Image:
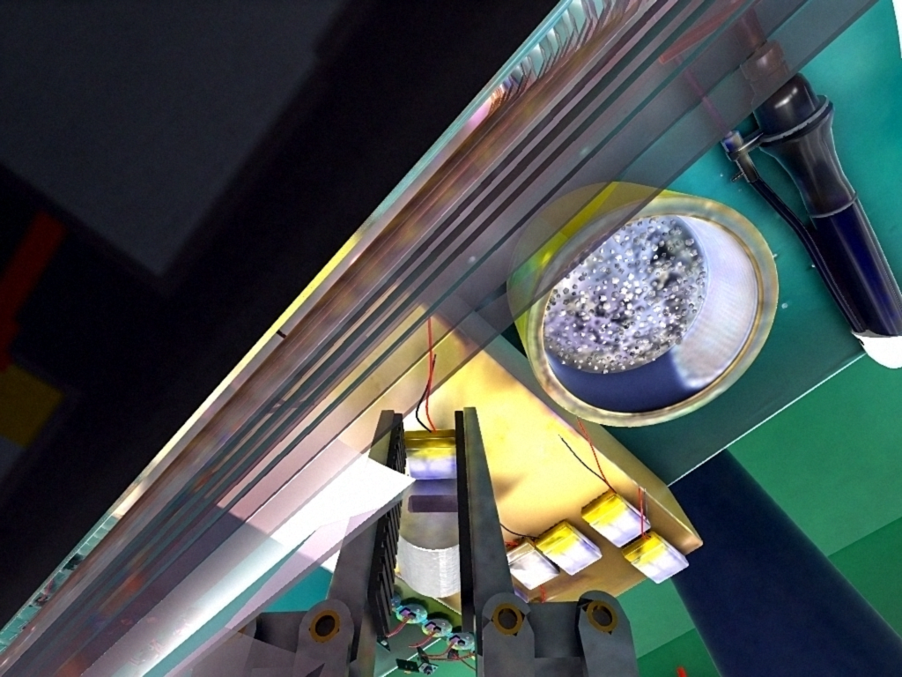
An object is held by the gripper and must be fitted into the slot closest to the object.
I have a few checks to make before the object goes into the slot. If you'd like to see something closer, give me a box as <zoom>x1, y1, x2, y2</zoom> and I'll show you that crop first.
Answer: <zoom>350, 370, 530, 550</zoom>
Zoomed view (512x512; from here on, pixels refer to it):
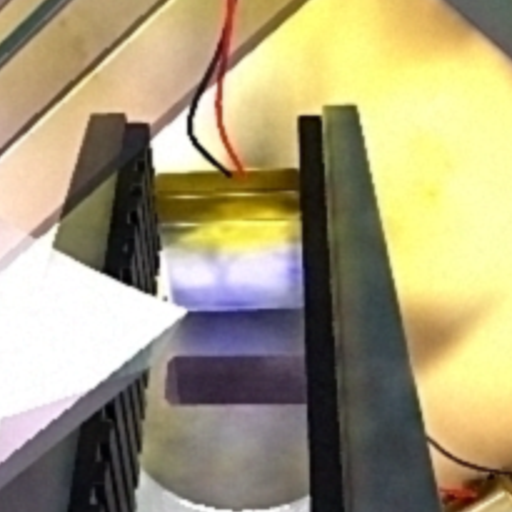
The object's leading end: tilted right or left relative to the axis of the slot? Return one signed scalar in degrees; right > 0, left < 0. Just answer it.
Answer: +1.4
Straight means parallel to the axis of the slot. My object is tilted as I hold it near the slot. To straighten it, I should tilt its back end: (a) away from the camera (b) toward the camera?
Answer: a
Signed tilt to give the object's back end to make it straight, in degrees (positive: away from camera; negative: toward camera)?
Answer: +7.2°
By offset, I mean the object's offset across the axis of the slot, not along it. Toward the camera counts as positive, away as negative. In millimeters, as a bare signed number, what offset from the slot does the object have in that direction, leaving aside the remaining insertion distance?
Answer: -12
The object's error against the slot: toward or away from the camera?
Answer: Away
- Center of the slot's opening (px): (245, 379)
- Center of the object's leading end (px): (238, 294)
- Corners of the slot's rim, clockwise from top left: (167, 356), (325, 354), (326, 403), (163, 405)
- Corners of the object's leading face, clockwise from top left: (170, 279), (307, 275), (308, 310), (168, 314)
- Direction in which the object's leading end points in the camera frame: [0.02, 0.72, 0.69]
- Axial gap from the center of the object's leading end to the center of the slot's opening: 2 mm
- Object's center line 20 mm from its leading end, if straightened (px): (233, 203)
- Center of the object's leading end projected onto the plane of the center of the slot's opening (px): (238, 302)
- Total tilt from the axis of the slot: 7.3 deg
